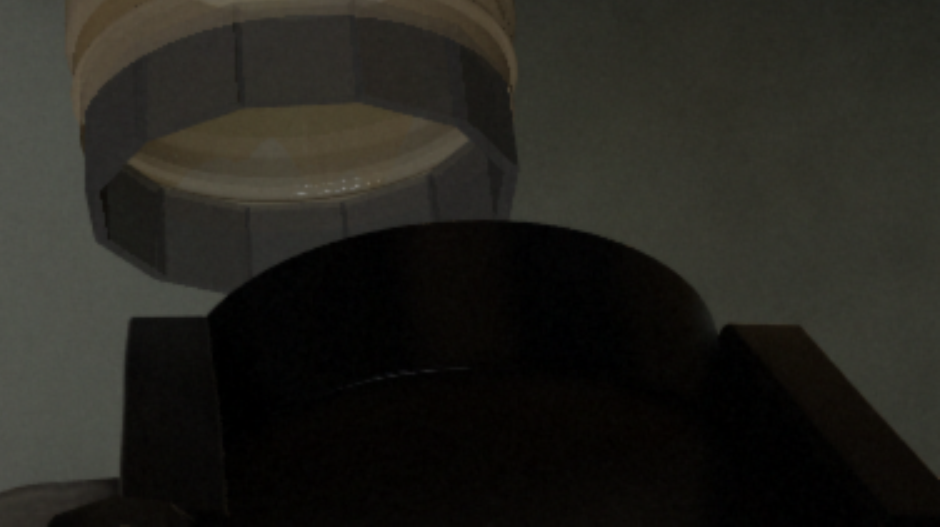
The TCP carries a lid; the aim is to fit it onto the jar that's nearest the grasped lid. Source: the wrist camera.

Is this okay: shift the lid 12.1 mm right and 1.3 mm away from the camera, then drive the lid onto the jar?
No. That move goes the wrong way. Tilt the lid's tail end 9 degrees away from the camera, pivoting on its leading end. Shift the lid 12.1 mm left and 1.3 mm away from the camera. Then guide it straight on.
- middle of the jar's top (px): (301, 206)
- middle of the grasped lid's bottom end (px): (444, 375)
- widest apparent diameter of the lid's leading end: 541 px
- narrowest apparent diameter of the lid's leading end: 281 px
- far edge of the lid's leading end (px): (449, 502)
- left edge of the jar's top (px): (87, 223)
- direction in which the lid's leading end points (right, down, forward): [0.00, -0.76, 0.65]
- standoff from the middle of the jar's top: 19.3 mm
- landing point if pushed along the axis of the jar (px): (424, 190)
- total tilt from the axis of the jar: 9 degrees
